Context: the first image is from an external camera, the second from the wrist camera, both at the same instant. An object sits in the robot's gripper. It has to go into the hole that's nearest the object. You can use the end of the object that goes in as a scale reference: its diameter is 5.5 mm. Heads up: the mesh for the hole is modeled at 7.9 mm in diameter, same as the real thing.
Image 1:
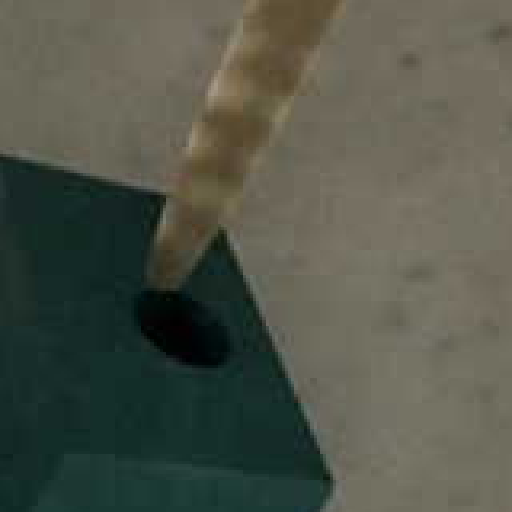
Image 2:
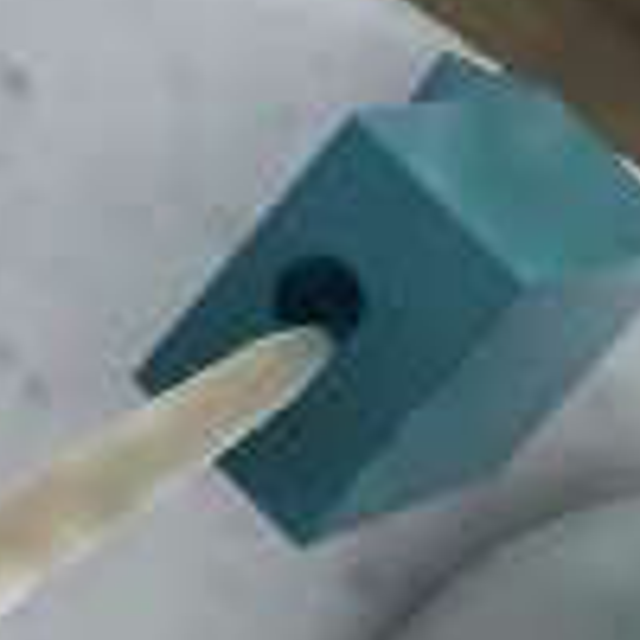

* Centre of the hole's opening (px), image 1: (182, 326)
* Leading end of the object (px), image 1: (160, 282)
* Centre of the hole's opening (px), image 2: (317, 302)
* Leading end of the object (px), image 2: (317, 341)
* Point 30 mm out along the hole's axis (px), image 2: (159, 338)
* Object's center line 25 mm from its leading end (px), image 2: (240, 392)
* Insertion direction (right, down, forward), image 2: [0.42, -0.09, 0.90]
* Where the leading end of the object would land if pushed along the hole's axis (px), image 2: (327, 338)
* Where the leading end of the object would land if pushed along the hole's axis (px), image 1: (146, 305)
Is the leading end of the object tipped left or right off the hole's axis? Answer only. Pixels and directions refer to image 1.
Right
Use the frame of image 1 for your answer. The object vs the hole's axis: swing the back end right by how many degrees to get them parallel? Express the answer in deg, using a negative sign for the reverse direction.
4.8
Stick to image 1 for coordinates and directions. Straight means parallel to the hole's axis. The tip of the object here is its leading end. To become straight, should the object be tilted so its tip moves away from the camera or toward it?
It should be tilted so its tip moves toward the camera.
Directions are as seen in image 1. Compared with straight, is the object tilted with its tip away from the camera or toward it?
It's tilted with its tip away from the camera.
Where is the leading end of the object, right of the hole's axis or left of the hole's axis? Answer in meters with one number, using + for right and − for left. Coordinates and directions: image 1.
-0.0030
